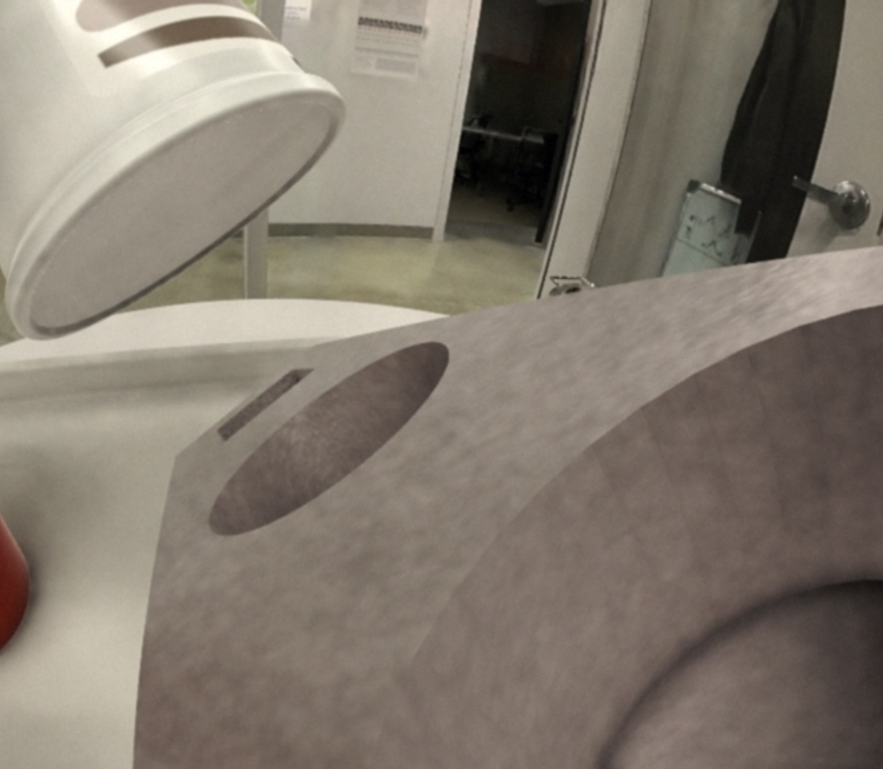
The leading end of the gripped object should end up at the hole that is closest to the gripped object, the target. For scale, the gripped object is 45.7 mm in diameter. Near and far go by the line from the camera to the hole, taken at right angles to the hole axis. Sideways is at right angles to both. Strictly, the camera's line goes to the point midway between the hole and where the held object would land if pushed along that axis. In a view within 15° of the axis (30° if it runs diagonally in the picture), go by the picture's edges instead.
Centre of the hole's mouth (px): [322, 429]
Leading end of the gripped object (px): [187, 225]
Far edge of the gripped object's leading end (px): [206, 256]
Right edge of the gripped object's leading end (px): [345, 128]
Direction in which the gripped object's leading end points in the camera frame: [0.55, 0.80, 0.24]
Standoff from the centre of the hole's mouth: 35.4 mm

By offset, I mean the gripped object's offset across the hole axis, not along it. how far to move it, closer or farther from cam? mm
farther, 23.4 mm

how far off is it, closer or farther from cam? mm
closer, 23.4 mm

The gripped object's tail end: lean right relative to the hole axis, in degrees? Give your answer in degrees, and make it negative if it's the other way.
1

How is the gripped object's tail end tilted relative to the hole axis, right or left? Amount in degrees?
Right, 1°

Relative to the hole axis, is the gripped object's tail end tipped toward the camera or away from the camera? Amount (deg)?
Away, 1°
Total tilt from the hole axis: 1°
